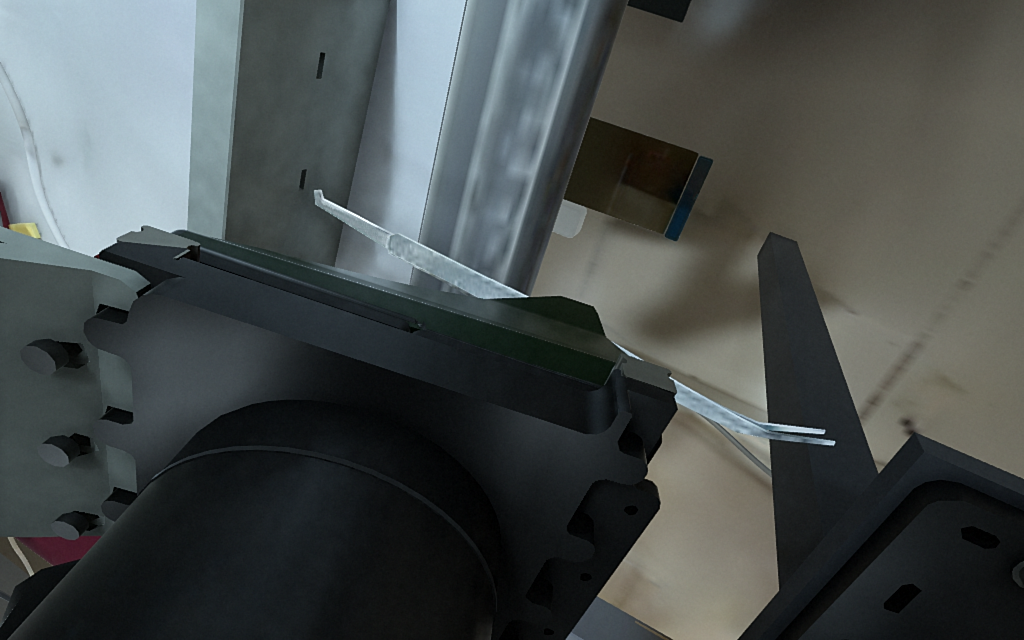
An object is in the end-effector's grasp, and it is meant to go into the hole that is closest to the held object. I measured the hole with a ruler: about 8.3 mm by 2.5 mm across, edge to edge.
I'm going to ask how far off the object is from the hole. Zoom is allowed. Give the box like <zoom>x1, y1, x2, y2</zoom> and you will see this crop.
<zoom>270, 140, 390, 260</zoom>
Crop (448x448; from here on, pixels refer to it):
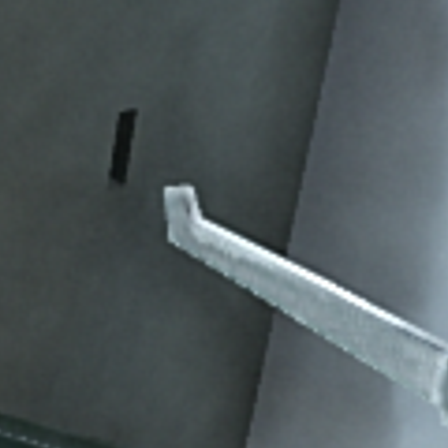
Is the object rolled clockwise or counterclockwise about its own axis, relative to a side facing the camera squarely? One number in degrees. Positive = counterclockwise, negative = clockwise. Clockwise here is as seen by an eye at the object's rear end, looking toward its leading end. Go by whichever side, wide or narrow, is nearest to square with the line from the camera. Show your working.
Across its leading end, its midline runs from [160, 233] to [168, 180]
Square to the camera, that would run from [151, 232] to [177, 181]
So it's rolled about 28° counterclockwise
=> 28
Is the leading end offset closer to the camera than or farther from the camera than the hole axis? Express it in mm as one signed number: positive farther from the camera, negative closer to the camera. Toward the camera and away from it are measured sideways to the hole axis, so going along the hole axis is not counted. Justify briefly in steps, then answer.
Leading end at [164, 207], hole at [122, 149]
Gap along the axis ≈ 2.3 mm
Pushed straight in, it lands at [146, 197]
Its miss has a component of 44.6 px farther from the camera
Scale that way ≈ 6.38 px/mm
Offset = 44.6 / 6.38 = 7.0 mm
=> 7.0
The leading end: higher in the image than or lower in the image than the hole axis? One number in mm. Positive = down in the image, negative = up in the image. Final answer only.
2.9
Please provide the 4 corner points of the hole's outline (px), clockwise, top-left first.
[119, 111], [137, 108], [125, 186], [106, 190]
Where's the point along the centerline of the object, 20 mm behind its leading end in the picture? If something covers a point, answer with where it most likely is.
[326, 291]
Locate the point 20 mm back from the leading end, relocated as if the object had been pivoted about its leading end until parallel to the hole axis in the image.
[322, 296]
